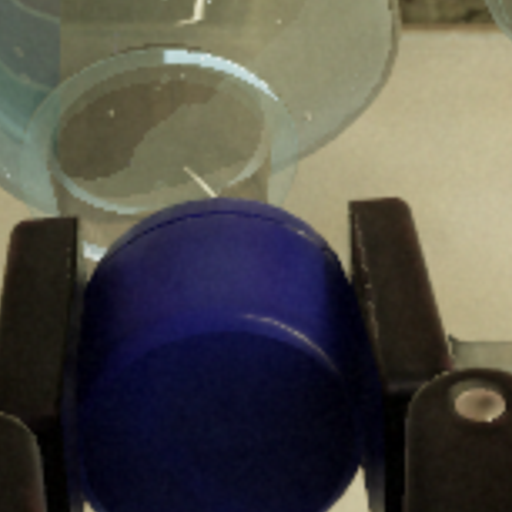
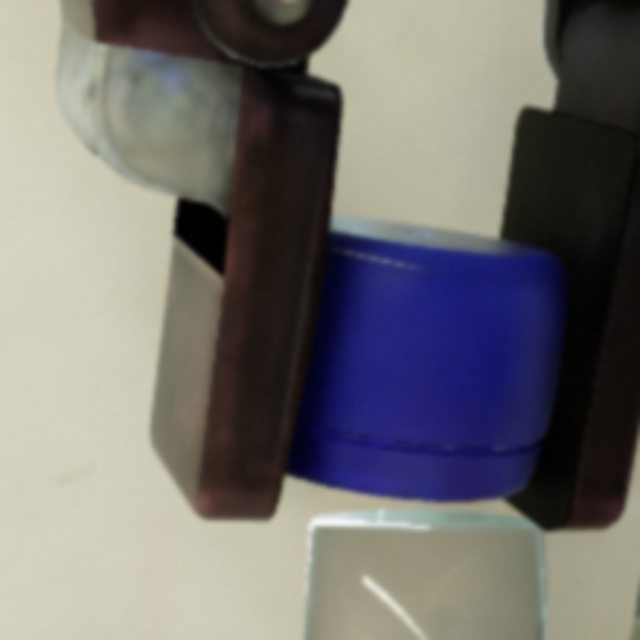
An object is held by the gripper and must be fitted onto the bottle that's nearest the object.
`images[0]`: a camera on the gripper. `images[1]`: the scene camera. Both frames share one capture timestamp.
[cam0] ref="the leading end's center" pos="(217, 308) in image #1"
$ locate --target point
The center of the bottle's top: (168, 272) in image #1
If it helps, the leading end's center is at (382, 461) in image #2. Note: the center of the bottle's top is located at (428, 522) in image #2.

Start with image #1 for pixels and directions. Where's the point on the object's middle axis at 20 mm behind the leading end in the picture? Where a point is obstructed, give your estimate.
(219, 433)

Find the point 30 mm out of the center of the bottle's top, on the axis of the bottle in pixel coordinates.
(184, 500)

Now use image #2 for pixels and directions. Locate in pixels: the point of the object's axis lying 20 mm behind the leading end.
(412, 252)

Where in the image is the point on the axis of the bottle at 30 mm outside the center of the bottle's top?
(434, 210)

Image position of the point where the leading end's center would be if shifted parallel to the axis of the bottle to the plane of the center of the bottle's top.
(381, 524)

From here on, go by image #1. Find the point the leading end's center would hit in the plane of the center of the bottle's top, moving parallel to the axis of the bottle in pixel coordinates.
(213, 268)

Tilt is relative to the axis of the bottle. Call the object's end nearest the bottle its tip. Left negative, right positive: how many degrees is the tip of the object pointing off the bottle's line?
3°

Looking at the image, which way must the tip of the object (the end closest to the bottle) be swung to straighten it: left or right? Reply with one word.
left

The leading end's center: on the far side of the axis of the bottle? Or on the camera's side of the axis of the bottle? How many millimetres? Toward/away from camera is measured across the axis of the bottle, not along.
Far side, 0.2 mm

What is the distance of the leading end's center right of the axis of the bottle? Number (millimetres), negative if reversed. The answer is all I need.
4.9

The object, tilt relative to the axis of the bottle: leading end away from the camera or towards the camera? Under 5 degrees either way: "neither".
Away

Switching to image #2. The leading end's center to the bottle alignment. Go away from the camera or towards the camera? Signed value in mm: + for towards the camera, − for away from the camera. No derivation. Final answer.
-1.9

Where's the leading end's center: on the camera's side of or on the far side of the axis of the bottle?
Camera's side
